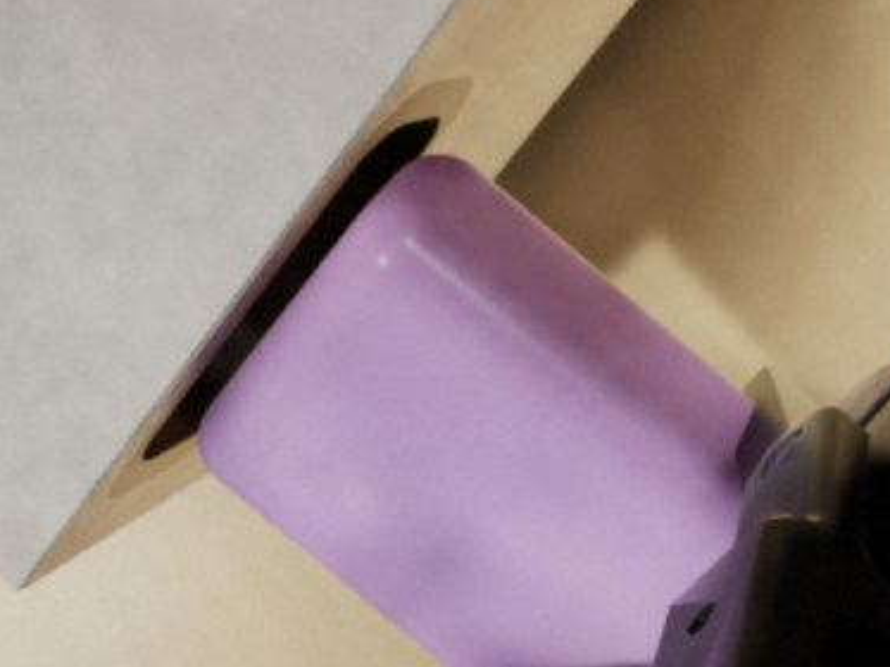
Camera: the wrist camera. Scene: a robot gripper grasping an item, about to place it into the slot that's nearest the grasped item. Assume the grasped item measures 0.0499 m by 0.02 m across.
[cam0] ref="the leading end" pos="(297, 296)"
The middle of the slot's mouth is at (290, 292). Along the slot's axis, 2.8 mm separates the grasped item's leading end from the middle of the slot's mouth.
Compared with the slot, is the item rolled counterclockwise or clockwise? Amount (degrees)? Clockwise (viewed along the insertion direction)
20° counterclockwise
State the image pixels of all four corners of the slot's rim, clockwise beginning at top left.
(383, 129), (453, 112), (216, 422), (125, 474)
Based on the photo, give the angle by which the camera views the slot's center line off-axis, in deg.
78
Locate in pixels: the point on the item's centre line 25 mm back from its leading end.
(470, 440)
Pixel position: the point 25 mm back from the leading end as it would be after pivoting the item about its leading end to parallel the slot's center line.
(464, 448)
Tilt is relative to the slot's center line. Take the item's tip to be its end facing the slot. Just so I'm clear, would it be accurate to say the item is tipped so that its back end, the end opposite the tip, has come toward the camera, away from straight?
No
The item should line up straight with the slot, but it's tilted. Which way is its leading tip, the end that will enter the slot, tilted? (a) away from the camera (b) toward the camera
b
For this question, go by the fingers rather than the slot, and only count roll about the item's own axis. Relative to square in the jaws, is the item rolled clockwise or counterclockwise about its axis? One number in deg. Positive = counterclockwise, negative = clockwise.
29
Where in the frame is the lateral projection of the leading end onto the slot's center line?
(308, 307)
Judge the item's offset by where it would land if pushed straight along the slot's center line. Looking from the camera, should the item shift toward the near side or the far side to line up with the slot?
Far side
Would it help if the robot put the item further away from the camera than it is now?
Yes
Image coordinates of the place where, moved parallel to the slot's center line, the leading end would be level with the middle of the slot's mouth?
(279, 279)
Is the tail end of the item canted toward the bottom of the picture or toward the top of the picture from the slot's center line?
Up
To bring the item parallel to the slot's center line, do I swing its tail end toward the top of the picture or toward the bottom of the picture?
Down
